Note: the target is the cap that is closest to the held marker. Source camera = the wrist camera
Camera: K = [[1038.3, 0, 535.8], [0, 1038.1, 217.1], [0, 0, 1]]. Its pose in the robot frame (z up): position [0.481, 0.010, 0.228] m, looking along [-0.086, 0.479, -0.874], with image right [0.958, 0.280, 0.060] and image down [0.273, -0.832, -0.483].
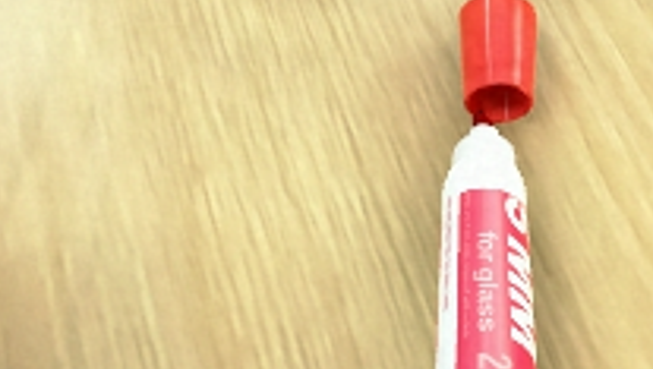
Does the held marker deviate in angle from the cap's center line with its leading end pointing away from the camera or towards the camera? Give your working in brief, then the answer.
If it were straight, the held marker would be seen about 55° from end-on
It's seen about 40° from end-on
Its rear end leans 55 - 40 = 15° towards the camera, so its leading end points away from the camera
So: away
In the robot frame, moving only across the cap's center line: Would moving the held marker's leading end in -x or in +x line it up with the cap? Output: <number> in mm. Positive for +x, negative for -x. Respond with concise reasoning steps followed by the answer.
Move right ≈ 4.0 mm, along [0.95, 0.31, 0.02]
Move away from the camera ≈ -1.5 mm, along [0.02, 0.01, -1.00]
x: 4.0 × 0.95 + -1.5 × 0.02 = 3.8 mm
So: +3.8
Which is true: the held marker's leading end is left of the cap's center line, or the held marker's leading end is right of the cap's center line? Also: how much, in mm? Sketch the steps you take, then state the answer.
Leading end at [480, 114], cap at [498, 103]
Gap along the axis ≈ 1.7 mm
Pushed straight in, it lands at [480, 108]
Its miss has a component of 18.4 px left
Scale that way ≈ 4.65 px/mm
Offset = 18.4 / 4.65 = 4.0 mm
So: left, 4.0 mm
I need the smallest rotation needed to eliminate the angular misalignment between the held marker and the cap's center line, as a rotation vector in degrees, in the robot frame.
[15, 5, 0]
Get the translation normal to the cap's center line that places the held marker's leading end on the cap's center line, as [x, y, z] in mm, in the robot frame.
[3.7, 1.2, 1.6]
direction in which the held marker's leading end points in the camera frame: [-0.04, -0.71, 0.70]
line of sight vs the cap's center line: 55 deg
